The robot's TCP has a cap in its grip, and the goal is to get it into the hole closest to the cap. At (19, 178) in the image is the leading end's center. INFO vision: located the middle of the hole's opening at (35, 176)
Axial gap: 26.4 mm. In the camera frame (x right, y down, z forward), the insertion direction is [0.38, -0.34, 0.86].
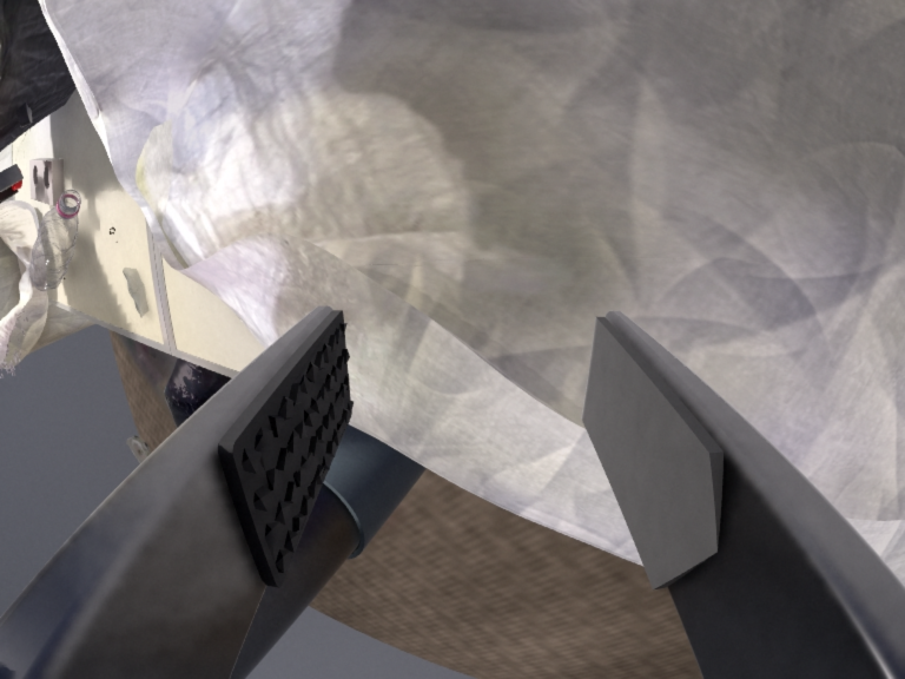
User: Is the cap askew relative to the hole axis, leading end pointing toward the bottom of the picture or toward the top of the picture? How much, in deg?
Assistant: 3 deg up
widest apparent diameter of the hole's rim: 21 px
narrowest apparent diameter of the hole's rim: 5 px
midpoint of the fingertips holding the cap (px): (16, 178)
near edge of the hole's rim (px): (38, 175)
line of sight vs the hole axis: 75 deg
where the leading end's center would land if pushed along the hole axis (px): (35, 174)
